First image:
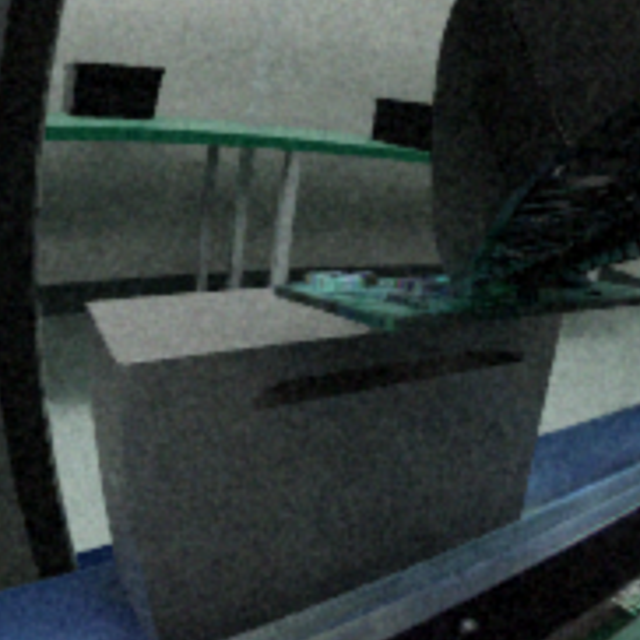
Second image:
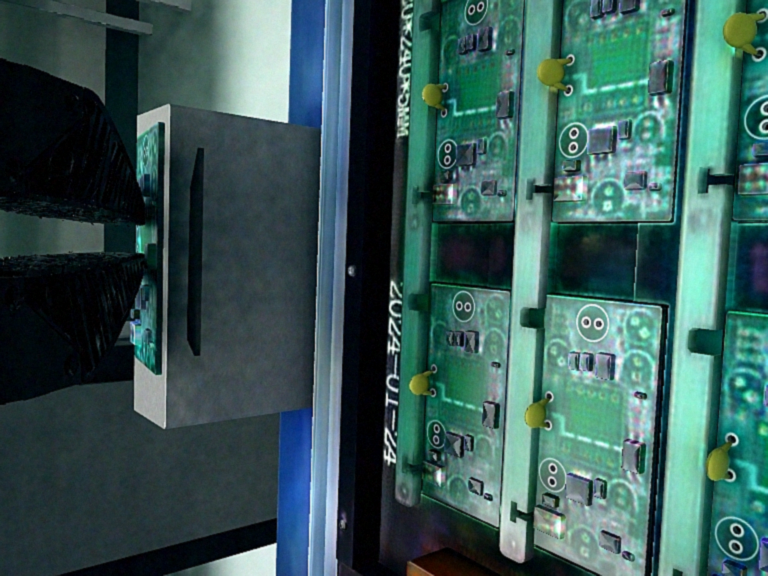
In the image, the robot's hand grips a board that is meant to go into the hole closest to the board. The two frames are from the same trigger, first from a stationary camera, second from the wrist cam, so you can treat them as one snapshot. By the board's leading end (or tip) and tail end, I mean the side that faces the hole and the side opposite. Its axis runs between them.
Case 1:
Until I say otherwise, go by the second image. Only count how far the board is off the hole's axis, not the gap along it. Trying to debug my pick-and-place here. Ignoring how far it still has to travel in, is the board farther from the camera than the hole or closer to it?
Closer

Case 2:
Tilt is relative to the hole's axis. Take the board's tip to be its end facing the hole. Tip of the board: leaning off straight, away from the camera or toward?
Away

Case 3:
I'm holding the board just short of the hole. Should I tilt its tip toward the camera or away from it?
Toward the camera.

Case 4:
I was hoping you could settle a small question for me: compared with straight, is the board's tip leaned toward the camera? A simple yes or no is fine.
No
